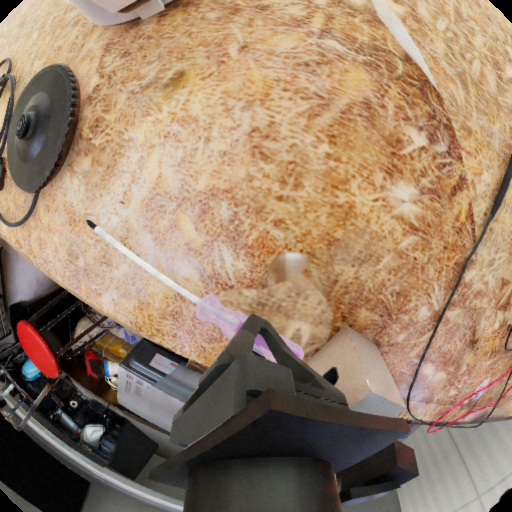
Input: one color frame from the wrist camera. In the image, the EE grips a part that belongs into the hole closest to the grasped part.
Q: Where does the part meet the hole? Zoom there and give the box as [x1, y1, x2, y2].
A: [240, 300, 360, 420]
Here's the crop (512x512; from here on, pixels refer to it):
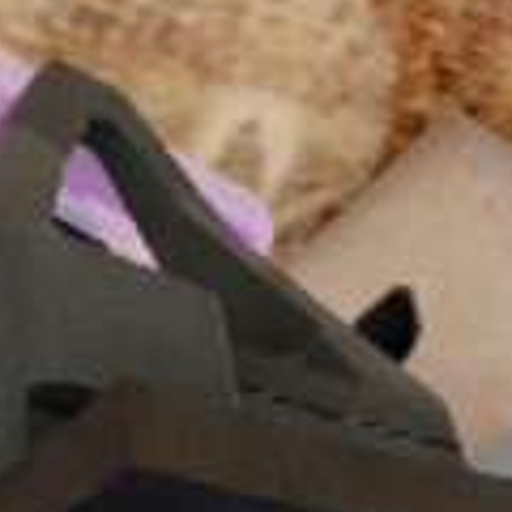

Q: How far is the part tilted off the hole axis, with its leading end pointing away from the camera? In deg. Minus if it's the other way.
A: 1

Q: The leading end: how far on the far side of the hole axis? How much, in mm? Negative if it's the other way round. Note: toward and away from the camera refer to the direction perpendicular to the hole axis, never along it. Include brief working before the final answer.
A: Leading end at (250, 254), hole at (380, 338)
Gap along the axis ≈ 36.4 mm
Pushed straight in, it lands at (402, 337)
Its miss has a component of 17.9 px closer to the camera
Scale that way ≈ 3.08 px/mm
Offset = 17.9 / 3.08 = 5.8 mm
Answer: -5.8
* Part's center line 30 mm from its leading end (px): (102, 175)
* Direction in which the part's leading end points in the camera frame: [0.83, 0.55, 0.11]
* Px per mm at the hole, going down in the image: 5.3
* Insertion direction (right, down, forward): [0.82, 0.57, 0.08]
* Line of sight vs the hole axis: 54°
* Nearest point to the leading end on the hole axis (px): (231, 257)
